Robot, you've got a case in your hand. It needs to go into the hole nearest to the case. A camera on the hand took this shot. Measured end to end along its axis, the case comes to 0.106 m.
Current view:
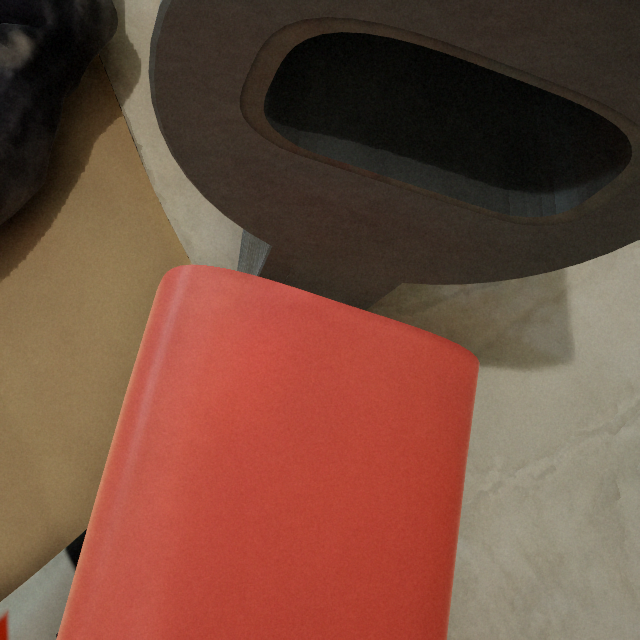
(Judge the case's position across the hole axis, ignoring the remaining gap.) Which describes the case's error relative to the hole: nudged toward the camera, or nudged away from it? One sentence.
It's nudged away from the camera.
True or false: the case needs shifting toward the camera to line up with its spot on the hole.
True
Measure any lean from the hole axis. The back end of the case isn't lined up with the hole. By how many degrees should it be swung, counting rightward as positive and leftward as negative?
+6°
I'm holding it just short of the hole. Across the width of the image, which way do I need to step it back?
To the right.
